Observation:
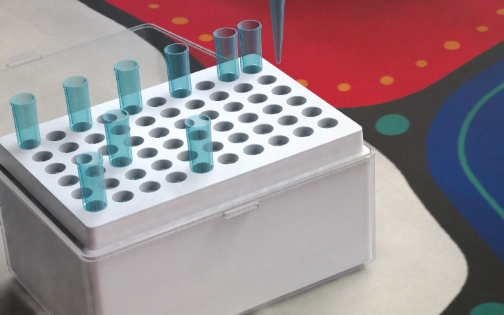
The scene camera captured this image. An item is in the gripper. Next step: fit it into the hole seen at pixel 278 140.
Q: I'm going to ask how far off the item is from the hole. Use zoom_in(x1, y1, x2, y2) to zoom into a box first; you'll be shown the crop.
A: zoom_in(160, 0, 360, 200)
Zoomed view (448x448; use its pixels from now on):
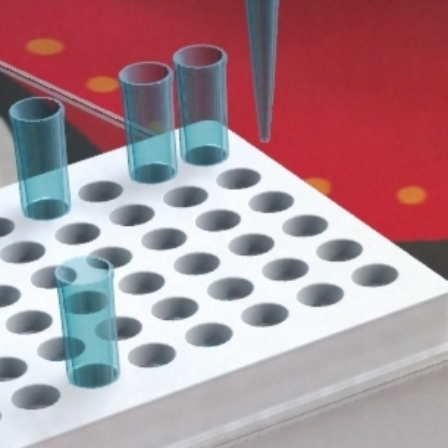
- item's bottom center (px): (264, 140)
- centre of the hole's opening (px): (264, 314)
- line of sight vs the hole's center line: 60.3 degrees
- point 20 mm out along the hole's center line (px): (257, 204)
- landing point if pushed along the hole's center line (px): (275, 302)

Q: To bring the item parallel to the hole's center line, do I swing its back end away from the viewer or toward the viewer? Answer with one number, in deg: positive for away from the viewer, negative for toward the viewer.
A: -2.7

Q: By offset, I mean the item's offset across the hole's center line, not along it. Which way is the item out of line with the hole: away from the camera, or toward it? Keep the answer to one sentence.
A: It is out of line away from the camera.

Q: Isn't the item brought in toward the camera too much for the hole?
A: No

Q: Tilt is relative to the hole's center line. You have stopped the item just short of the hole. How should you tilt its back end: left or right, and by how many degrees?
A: Left, 2.2°
